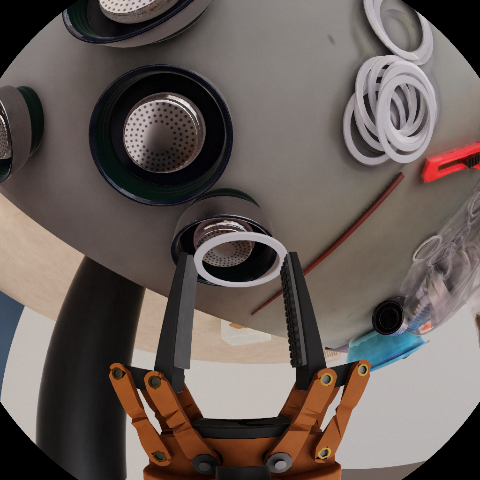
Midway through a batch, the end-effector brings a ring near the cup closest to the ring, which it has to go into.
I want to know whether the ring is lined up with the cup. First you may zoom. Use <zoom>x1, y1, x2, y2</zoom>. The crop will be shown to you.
<zoom>150, 140, 370, 360</zoom>
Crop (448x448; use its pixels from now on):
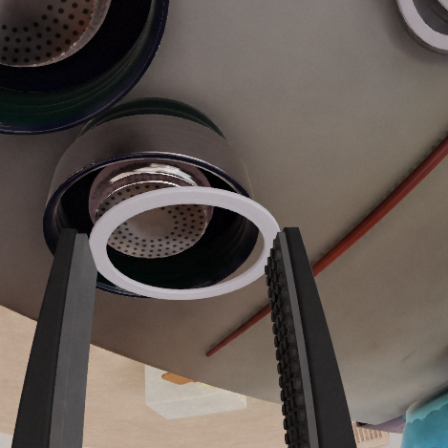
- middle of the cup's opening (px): (150, 240)
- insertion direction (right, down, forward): [-0.05, -0.70, 0.71]
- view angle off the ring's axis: 56.1 degrees
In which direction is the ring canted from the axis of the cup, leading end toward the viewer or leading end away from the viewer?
toward
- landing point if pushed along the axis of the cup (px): (184, 240)
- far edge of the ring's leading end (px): (184, 295)
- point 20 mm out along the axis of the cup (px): (151, 295)
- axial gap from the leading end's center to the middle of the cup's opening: 4.2 mm
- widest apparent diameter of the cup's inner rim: 206 px
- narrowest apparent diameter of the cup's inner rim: 136 px
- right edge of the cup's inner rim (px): (253, 236)
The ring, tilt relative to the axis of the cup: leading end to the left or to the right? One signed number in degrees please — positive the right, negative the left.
1.1
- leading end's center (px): (185, 251)
